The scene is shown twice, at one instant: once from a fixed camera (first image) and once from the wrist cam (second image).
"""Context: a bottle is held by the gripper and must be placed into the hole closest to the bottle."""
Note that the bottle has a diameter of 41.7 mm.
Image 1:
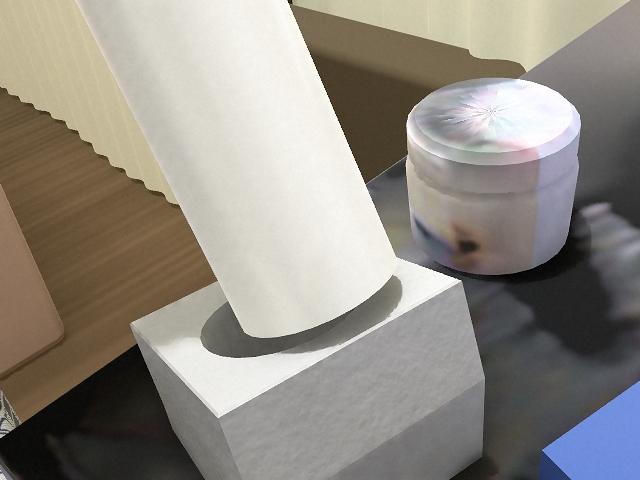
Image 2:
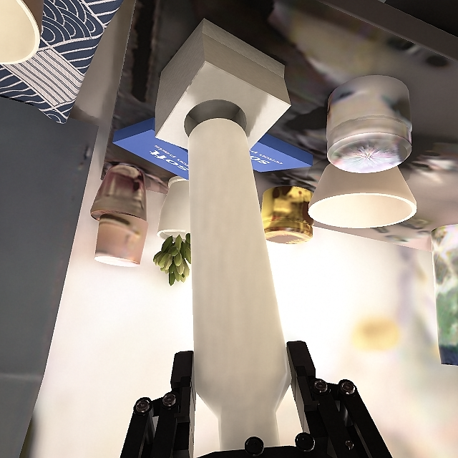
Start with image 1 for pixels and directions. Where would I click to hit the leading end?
[318, 290]
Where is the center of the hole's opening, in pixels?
[280, 310]
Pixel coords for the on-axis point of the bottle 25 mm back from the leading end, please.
[276, 200]
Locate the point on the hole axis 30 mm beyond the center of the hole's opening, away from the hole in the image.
[244, 204]
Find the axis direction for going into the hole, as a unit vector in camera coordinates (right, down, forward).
[0.27, 0.89, 0.35]
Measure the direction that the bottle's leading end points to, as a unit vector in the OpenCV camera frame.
[0.40, 0.87, 0.29]
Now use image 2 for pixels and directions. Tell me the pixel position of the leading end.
[217, 143]
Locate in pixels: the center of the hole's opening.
[215, 125]
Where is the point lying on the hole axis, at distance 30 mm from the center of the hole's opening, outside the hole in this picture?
[219, 157]
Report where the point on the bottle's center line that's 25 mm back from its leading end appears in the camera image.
[220, 167]
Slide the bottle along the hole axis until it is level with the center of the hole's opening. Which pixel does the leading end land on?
[217, 138]
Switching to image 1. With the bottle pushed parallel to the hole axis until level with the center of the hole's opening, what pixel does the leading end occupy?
[323, 308]
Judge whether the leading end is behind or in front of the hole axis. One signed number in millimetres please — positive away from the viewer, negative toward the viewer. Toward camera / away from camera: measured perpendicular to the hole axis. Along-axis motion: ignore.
-6.7
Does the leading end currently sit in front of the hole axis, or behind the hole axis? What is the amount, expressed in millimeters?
in front, 6.7 mm
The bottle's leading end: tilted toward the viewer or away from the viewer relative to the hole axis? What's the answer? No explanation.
toward
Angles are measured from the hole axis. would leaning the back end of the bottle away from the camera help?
no
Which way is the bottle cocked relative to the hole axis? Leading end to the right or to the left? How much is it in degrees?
right, 7°
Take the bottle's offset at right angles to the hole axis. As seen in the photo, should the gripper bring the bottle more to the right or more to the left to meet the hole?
It should bring it more to the left.
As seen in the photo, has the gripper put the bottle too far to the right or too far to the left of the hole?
It has put it too far to the right.
